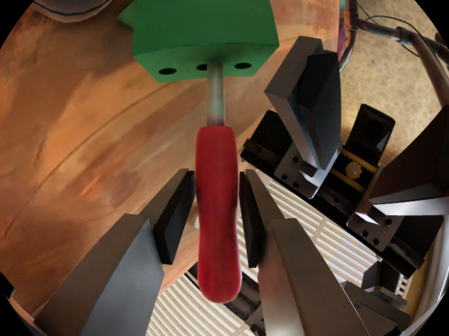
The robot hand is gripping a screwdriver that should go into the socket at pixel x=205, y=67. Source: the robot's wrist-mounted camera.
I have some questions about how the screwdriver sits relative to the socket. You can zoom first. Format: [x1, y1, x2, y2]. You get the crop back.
[160, 20, 260, 120]
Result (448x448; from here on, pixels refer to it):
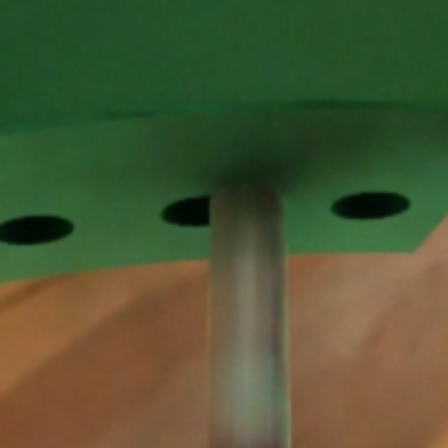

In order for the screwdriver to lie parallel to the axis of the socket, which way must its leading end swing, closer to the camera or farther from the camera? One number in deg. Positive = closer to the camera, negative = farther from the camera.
10

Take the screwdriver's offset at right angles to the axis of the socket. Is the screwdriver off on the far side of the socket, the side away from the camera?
No

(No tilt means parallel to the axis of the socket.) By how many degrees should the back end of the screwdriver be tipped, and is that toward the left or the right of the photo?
4°, toward the right.

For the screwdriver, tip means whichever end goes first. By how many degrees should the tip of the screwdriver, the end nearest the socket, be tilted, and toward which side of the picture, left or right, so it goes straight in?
4° to the left

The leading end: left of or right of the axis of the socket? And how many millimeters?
Right, 4.9 mm

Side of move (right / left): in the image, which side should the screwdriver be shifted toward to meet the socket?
Left

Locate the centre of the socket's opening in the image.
(202, 211)

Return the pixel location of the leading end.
(247, 200)

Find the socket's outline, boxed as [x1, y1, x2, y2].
[160, 196, 243, 226]

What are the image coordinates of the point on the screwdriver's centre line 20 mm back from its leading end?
(248, 375)

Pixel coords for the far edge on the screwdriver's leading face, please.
(247, 219)

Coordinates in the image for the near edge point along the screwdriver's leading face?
(247, 180)

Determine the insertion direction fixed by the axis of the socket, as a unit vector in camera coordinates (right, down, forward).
[-0.08, -0.98, -0.20]

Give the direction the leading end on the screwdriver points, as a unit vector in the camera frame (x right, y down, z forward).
[-0.02, -1.00, -0.03]

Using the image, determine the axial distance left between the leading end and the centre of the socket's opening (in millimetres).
1.9 mm

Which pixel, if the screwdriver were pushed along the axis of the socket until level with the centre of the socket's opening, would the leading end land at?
(246, 184)

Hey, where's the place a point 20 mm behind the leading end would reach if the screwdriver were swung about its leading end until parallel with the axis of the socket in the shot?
(262, 383)
